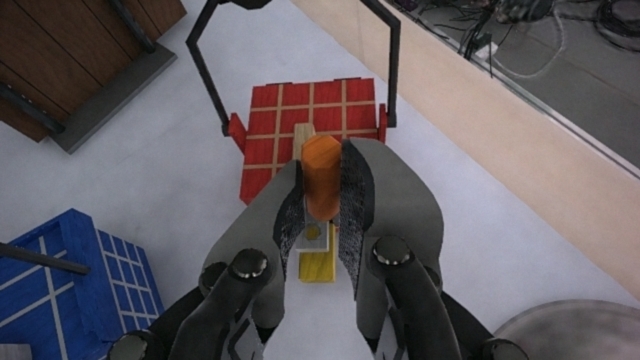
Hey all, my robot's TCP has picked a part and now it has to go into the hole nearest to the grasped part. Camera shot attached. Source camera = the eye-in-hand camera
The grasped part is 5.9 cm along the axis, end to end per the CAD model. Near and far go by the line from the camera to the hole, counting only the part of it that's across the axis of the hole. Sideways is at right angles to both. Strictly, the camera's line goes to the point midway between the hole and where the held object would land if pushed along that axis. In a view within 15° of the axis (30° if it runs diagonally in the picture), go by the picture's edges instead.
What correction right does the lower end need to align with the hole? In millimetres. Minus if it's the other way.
-7.8

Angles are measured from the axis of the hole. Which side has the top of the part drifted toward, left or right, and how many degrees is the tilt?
Right, 7°

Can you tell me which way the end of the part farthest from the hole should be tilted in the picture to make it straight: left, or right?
Left

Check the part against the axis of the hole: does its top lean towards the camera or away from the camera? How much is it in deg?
0°
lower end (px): (324, 219)
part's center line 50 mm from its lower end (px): (321, 164)
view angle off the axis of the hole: 19°
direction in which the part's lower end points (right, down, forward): [0.02, 0.47, 0.88]
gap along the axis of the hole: 16.6 mm
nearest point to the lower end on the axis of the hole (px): (306, 221)
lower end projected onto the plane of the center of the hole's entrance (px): (327, 230)
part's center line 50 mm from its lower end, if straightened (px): (306, 172)
